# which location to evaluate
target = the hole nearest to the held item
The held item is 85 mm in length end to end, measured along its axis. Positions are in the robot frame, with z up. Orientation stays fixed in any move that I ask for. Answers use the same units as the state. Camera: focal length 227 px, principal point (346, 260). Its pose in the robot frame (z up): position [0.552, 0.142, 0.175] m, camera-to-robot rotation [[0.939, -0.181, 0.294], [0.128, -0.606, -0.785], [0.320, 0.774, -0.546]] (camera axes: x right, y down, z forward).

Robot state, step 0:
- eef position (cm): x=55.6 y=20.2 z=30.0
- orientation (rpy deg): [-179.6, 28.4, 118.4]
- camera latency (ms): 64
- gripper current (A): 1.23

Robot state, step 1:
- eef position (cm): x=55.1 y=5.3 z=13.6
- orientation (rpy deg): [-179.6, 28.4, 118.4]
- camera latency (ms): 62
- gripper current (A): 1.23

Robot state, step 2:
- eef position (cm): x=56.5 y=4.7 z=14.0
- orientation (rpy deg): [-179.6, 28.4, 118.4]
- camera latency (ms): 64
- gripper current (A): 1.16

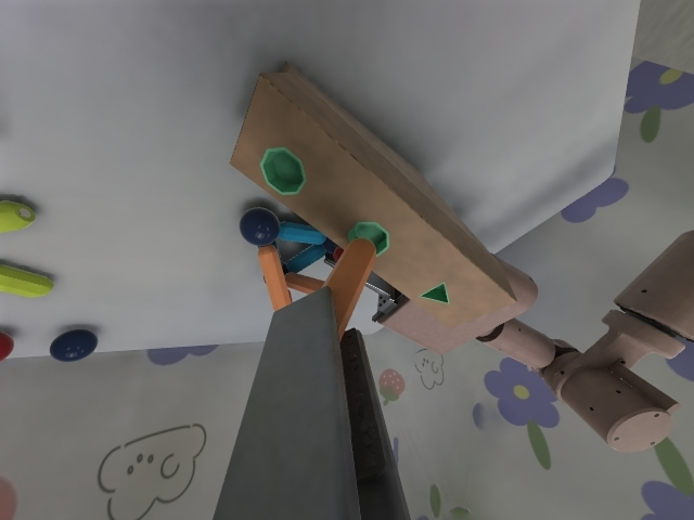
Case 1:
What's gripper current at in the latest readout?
1.16 A
